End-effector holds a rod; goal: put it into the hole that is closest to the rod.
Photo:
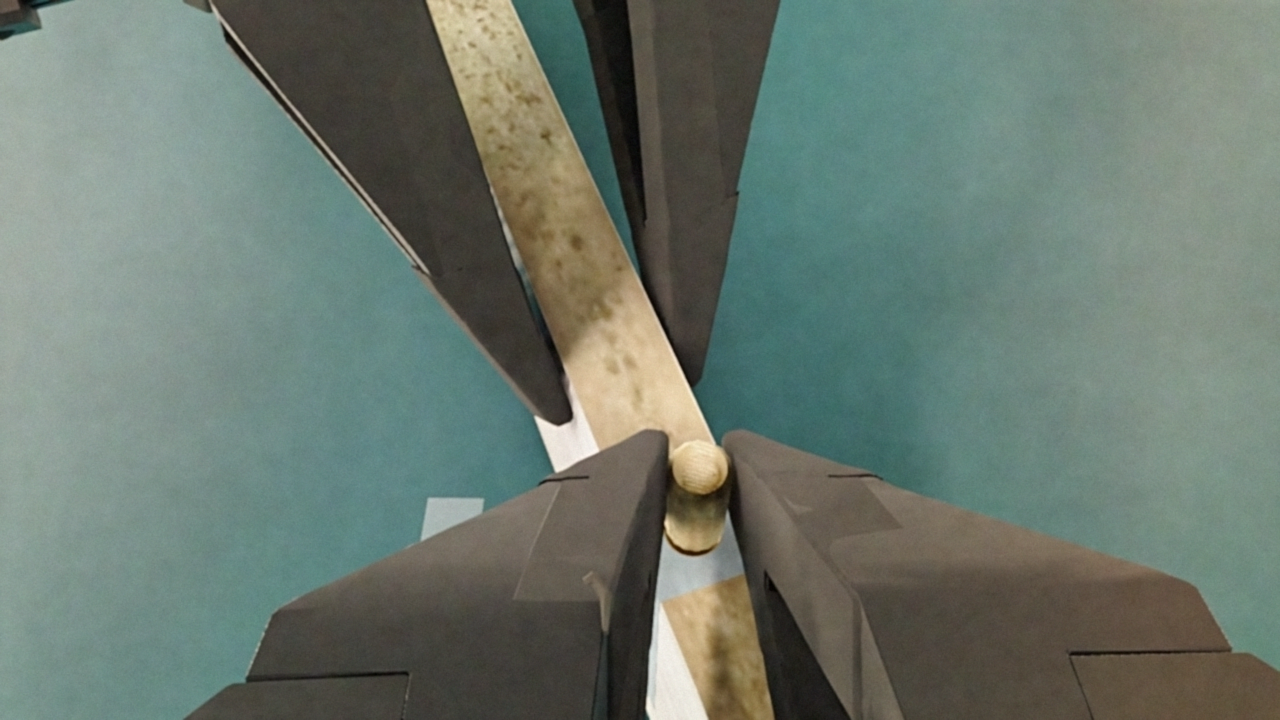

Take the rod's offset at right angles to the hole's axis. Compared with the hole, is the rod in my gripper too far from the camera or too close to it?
It's too close to the camera.
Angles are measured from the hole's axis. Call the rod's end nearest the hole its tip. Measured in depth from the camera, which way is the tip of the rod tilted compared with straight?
Away from the camera
